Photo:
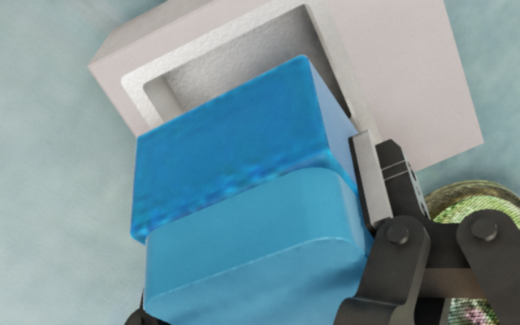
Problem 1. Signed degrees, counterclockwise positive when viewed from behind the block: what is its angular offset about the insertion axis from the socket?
+6.2

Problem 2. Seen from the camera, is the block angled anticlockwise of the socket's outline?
Yes

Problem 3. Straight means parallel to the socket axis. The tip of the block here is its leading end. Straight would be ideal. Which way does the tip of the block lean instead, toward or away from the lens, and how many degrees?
Toward the lens, 22.5°

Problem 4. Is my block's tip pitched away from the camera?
No.

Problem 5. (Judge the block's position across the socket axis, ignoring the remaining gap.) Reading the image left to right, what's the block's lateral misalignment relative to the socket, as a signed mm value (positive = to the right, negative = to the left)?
-1.1 mm

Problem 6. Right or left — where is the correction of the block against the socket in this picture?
Right
